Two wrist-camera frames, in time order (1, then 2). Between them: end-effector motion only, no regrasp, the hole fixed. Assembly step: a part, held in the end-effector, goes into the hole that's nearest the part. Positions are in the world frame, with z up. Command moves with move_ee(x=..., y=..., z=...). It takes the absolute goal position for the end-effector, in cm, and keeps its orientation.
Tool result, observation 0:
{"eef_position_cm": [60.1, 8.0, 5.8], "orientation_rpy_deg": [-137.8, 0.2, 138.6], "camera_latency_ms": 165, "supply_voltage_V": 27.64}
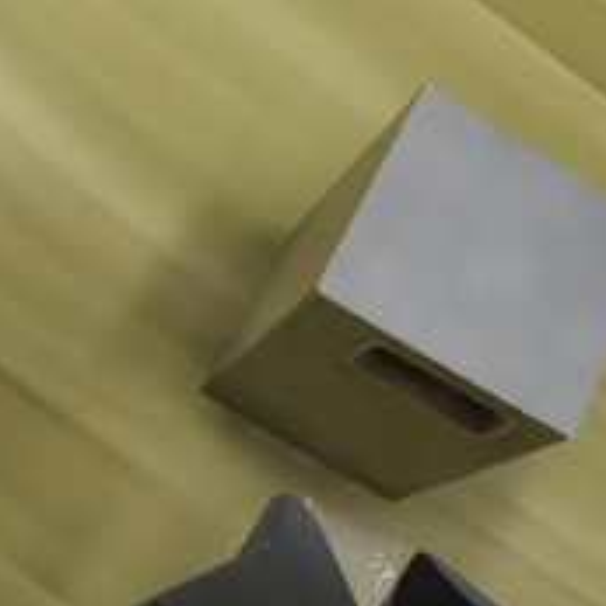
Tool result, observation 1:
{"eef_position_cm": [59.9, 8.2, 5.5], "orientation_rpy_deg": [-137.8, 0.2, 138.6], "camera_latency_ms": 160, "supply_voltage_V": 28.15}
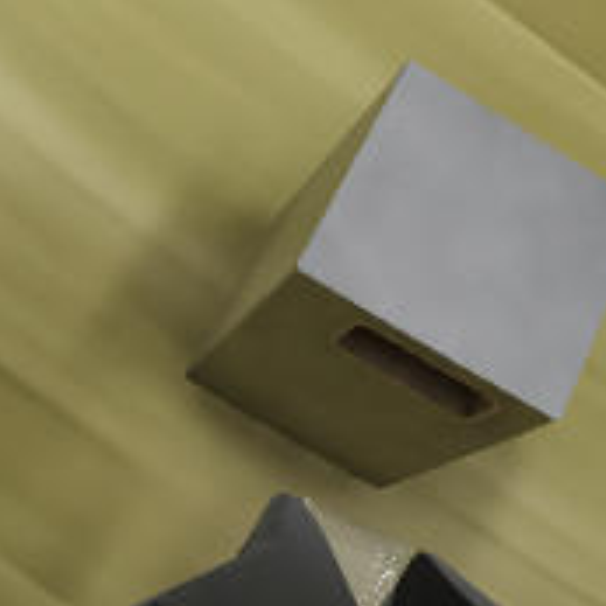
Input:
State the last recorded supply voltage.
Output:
28.15 V

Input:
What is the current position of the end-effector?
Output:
[59.9, 8.2, 5.5]
